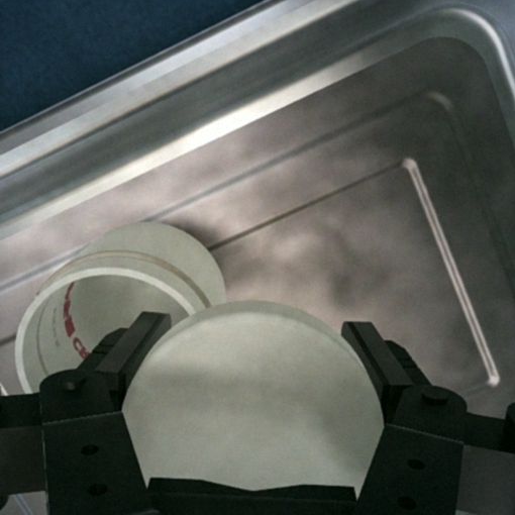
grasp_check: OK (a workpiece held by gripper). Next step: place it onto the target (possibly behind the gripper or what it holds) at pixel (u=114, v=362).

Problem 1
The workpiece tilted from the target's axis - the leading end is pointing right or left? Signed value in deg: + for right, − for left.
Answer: +1.9

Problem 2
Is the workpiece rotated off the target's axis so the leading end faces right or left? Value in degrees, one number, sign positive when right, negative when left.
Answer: +1.9

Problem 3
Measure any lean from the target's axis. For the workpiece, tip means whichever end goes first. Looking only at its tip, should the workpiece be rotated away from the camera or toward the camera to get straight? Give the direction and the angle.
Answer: Toward the camera, 5.7°

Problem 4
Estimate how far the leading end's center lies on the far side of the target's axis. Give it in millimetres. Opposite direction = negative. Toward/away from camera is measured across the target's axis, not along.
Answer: 0
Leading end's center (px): [252, 419]
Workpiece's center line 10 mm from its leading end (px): [251, 441]
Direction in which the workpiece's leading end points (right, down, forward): [0.01, -0.17, 0.99]
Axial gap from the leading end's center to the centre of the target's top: 10 mm
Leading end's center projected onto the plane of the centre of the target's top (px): [252, 397]
